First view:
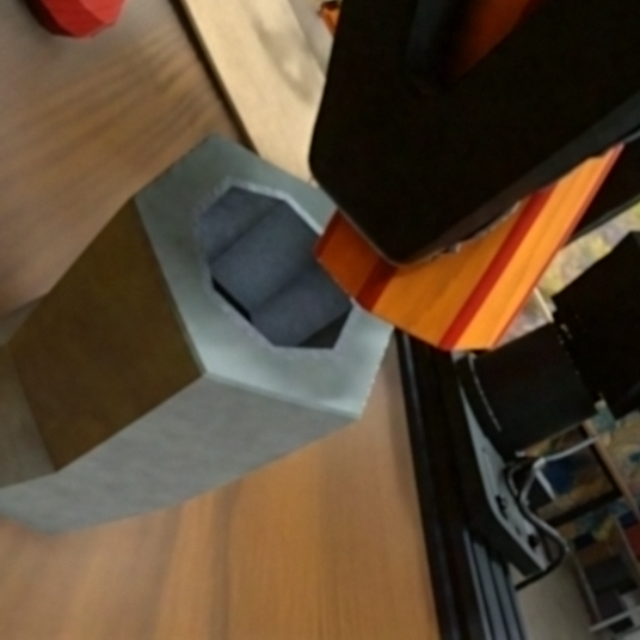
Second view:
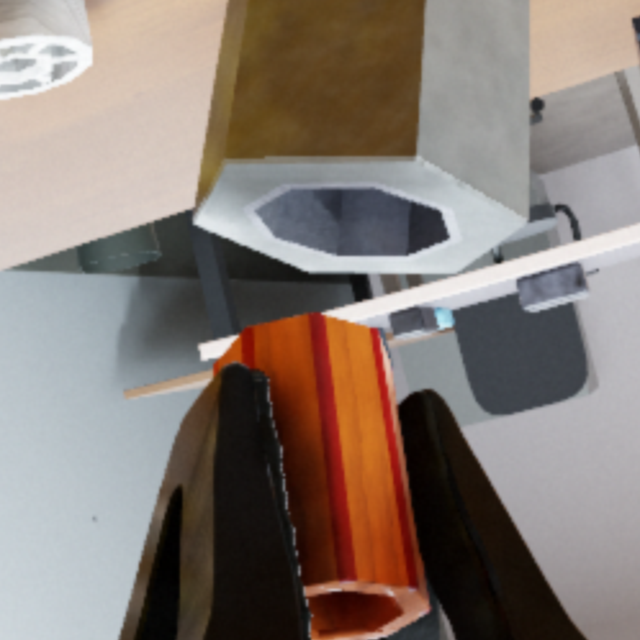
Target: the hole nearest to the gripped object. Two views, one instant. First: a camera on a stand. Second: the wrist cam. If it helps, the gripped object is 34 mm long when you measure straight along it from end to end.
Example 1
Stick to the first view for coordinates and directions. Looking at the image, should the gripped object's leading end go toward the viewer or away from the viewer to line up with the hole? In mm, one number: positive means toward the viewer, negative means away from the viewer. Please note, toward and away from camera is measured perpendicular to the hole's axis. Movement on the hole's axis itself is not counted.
-4.5
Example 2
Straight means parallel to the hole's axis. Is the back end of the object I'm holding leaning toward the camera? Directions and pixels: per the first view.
No.
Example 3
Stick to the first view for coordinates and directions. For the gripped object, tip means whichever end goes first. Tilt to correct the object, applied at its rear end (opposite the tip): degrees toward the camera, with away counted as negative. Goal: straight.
11°
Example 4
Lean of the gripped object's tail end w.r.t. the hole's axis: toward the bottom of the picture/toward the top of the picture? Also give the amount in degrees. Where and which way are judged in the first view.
up, 21°
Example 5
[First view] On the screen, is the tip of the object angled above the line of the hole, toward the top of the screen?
No
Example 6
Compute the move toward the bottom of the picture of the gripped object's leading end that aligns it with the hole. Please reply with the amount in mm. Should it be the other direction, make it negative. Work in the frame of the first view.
-10.5
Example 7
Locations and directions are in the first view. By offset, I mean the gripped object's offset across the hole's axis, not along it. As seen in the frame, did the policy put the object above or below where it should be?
Below
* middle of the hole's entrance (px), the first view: (280, 266)
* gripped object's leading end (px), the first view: (406, 287)
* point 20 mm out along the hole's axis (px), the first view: (391, 176)
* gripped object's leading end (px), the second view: (303, 364)
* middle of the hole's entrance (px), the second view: (353, 225)
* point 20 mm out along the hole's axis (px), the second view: (338, 386)
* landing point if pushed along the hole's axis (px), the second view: (315, 250)
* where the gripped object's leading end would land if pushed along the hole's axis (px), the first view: (314, 349)
